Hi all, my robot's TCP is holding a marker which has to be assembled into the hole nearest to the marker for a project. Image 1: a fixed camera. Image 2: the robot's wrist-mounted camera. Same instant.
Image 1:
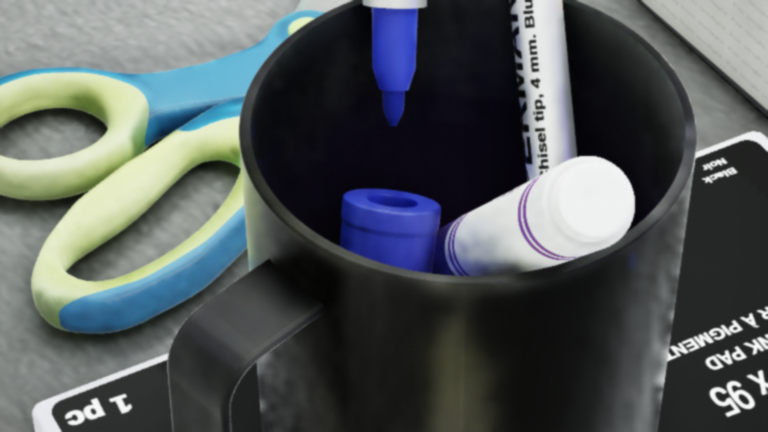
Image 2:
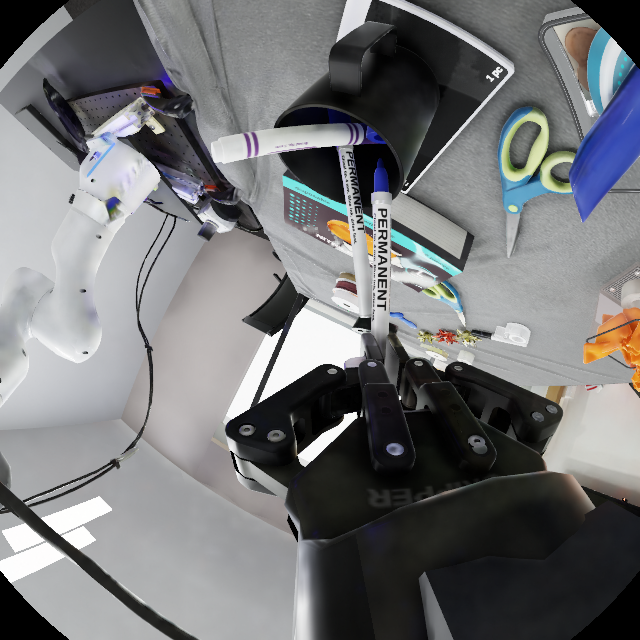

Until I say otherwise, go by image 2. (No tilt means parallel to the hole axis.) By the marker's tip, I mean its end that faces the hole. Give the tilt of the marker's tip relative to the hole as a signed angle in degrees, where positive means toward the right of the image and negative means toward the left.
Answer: -6°

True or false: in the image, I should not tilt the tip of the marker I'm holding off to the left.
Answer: True

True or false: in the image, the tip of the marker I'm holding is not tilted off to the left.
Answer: False

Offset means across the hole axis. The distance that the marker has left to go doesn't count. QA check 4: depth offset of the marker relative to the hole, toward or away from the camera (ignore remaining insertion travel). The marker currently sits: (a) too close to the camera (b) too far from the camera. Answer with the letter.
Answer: a

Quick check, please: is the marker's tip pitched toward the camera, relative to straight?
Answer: No

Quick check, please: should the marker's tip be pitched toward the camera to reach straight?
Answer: Yes

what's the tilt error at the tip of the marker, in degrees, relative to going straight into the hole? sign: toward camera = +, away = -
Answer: -2°
